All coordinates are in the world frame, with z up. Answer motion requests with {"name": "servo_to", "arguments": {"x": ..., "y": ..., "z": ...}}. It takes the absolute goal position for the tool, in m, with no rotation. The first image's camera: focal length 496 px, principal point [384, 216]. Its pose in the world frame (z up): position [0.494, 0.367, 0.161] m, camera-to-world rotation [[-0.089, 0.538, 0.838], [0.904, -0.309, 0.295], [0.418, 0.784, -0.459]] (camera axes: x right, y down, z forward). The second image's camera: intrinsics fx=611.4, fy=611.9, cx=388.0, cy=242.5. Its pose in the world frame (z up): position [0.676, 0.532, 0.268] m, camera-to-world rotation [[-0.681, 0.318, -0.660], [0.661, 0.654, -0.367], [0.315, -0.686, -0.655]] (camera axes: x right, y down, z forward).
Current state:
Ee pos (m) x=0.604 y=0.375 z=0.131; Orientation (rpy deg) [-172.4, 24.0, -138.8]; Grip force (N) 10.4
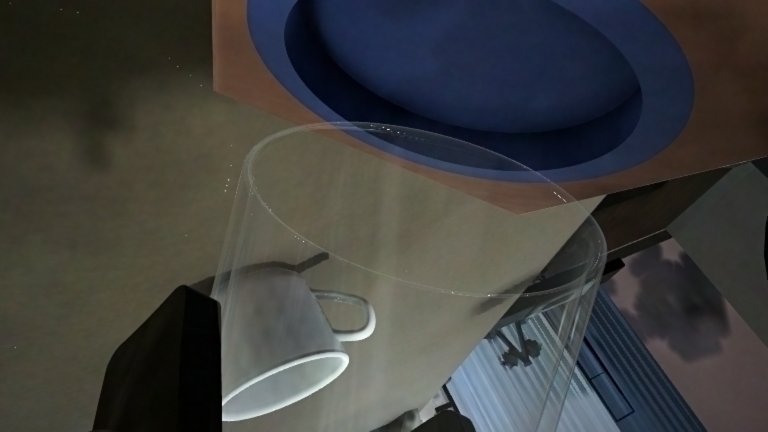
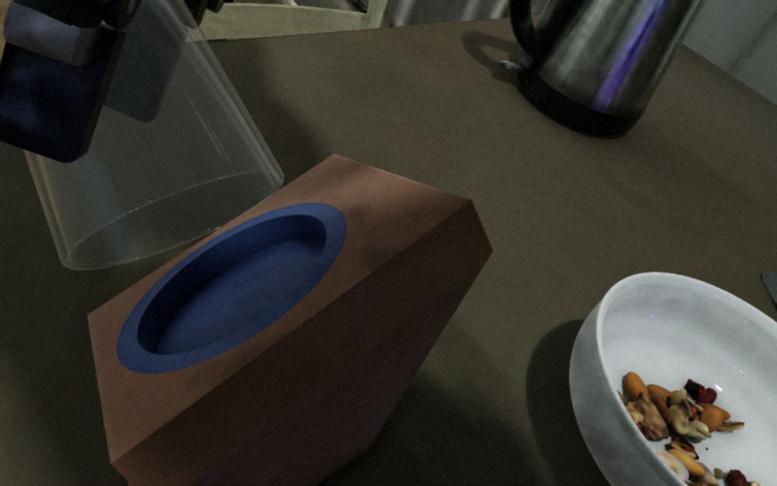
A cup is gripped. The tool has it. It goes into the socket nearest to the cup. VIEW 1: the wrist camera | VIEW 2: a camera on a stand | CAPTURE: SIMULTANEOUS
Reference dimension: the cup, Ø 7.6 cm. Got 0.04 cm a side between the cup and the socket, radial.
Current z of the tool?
0.131
